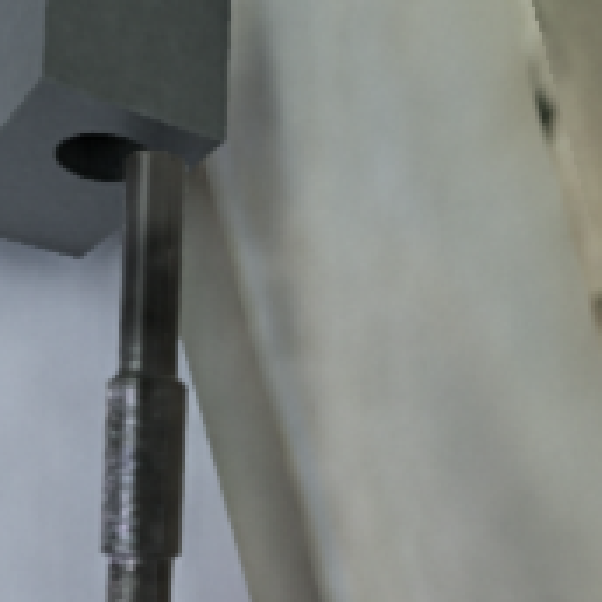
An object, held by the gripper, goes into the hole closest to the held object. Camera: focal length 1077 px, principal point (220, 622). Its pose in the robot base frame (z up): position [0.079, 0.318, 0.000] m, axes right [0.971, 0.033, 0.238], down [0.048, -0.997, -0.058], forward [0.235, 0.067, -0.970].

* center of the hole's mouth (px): (104, 158)
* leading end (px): (156, 160)
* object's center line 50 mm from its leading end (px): (141, 528)
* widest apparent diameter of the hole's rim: 100 px
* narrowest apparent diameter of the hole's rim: 49 px
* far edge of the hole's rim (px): (104, 181)
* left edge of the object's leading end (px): (125, 158)
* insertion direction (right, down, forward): [0.03, -1.00, 0.07]
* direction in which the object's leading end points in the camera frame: [0.05, -1.00, -0.08]
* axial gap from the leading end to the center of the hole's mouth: 3 mm
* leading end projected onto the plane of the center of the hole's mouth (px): (157, 140)
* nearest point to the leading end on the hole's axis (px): (103, 178)

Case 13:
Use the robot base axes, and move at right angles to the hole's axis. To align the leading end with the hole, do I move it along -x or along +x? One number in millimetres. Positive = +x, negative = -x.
-6

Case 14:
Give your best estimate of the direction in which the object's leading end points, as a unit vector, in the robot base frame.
[-0.02, 0.99, 0.15]

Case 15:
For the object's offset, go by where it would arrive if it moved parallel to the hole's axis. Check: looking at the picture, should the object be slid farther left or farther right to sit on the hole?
Farther left

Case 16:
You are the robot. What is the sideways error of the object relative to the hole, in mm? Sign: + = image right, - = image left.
+7 mm

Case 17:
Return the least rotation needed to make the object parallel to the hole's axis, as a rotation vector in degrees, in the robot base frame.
[-8, 0, -1]

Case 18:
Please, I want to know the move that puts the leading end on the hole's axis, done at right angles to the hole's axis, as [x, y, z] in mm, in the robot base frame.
[-6.2, 0.0, -7.2]

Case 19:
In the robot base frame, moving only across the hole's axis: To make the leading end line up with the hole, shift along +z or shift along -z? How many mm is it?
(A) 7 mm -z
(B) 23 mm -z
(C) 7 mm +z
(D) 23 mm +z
A

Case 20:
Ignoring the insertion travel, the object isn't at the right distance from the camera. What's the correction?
Move it farther from the camera.

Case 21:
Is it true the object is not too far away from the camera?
Yes

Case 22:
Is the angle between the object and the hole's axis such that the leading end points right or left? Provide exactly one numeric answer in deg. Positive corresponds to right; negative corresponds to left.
0

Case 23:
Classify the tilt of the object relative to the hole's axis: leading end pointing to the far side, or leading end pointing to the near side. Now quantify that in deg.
near side, 8 degrees

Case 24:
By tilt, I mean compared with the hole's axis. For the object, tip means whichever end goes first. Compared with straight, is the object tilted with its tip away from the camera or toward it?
It's tilted with its tip toward the camera.
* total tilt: 8 degrees
